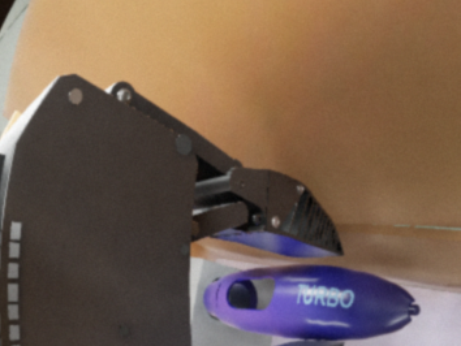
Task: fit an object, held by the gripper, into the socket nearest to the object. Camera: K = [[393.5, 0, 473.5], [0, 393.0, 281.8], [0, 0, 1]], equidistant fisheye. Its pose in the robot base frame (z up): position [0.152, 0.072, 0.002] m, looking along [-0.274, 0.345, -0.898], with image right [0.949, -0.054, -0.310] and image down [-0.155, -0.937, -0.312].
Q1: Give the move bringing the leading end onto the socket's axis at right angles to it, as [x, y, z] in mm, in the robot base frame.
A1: [0.3, 1.2, -5.5]
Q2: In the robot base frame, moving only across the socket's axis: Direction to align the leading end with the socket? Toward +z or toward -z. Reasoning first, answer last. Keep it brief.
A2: Move toward the bottom of the picture ≈ -0.8 mm, along [-0.27, -0.96, -0.08]
Move away from the viewer ≈ 5.6 mm, along [0.02, 0.08, -1.00]
z: -0.8 × -0.08 + 5.6 × -1.0 = -5.5 mm
Final answer: -z
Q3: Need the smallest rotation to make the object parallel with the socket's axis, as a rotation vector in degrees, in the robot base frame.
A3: [2, 6, -5]
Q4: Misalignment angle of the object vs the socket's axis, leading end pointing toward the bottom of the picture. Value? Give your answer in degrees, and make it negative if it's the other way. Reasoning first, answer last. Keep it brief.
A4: Leading end at [217, 298]
50 mm back along its center line: [255, 300]
If it were straight, that would be at [260, 309]
The difference has a component of 7.9 px toward the top of the picture
At about 1.69 px/mm, that's 7.9 / 1.69 = 4.7 mm
Its back end leans asin(4.7 / 50) = 5° that way, so its leading end points toward the bottom of the picture
Final answer: 5
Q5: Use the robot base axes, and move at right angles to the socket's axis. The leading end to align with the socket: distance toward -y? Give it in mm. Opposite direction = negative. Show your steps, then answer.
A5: Move toward the bottom of the picture ≈ -0.8 mm, along [-0.27, -0.96, -0.08]
Move away from the viewer ≈ 5.6 mm, along [0.02, 0.08, -1.00]
y: -0.8 × -0.96 + 5.6 × 0.08 = 1.2 mm
Final answer: -1.2
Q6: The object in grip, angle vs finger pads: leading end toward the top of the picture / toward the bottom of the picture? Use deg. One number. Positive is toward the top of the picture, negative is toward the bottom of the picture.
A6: 0
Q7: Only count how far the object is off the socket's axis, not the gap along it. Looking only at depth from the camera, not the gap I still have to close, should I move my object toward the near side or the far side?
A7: Toward the far side.
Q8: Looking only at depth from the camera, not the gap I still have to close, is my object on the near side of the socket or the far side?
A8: It's on the near side.
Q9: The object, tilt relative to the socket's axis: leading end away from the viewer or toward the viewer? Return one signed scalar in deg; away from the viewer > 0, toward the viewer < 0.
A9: 6
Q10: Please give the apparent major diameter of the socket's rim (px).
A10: 45
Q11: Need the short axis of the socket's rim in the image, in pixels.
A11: 35
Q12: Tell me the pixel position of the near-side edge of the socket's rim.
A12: [205, 294]
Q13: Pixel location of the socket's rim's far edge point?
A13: [239, 303]
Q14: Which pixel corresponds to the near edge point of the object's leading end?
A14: [203, 295]
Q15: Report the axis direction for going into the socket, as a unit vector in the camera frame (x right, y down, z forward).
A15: [-0.93, -0.10, 0.36]
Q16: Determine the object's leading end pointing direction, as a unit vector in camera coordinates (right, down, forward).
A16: [-0.90, 0.01, 0.43]
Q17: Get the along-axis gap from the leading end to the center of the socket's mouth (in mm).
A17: 2.2
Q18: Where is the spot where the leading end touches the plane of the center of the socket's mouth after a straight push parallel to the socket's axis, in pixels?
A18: [216, 298]
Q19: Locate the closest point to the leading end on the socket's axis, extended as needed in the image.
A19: [224, 299]
